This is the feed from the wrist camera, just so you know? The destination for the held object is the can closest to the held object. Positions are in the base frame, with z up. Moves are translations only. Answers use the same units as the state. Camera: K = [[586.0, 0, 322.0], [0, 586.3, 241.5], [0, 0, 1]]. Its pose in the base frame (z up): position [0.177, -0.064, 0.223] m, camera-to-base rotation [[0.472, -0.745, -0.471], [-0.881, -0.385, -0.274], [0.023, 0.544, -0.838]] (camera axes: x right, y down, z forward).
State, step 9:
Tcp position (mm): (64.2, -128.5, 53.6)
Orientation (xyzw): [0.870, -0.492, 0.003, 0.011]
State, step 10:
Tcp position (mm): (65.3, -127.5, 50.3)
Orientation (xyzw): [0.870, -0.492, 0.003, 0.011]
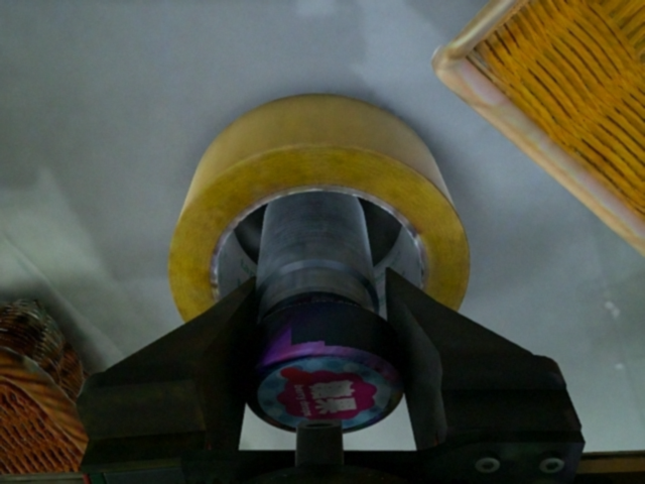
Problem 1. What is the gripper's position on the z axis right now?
50.3
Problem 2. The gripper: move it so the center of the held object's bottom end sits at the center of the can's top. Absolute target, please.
(64.4, -125.8, 44.9)
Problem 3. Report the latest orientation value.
[0.870, -0.492, 0.003, 0.011]
